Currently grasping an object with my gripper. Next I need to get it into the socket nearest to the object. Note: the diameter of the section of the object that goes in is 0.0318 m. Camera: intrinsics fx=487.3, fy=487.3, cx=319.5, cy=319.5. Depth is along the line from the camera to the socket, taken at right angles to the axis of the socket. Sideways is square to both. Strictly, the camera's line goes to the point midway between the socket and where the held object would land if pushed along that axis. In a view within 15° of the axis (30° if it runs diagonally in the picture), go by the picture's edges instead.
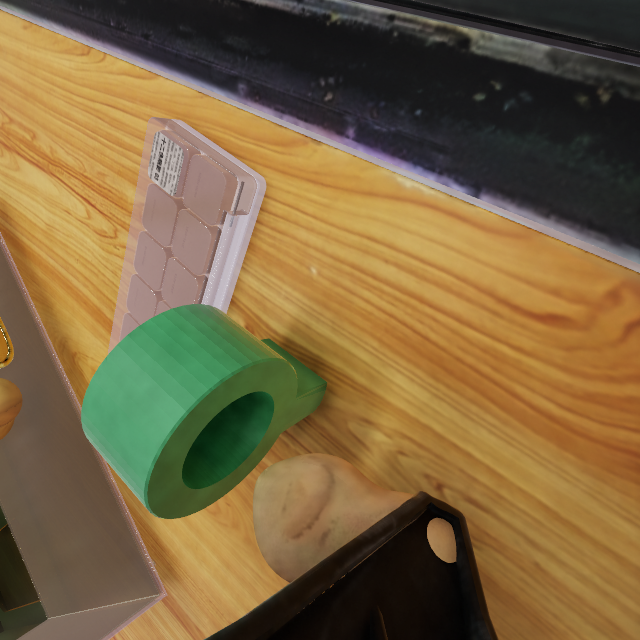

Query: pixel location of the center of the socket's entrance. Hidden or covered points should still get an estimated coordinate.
[231, 440]
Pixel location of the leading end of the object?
[260, 475]
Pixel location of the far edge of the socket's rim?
[248, 456]
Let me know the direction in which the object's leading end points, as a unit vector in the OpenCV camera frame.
[-0.82, -0.49, 0.30]
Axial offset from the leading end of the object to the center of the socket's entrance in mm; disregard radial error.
13 mm
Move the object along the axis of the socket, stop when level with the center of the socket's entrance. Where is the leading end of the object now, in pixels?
[228, 445]
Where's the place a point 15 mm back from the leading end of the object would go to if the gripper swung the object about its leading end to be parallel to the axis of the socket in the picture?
[301, 514]
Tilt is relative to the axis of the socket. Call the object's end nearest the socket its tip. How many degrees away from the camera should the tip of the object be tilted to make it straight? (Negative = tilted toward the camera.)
8°
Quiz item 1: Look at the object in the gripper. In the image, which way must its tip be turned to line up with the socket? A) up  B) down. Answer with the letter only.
A
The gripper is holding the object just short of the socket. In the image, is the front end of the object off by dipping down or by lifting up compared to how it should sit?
down
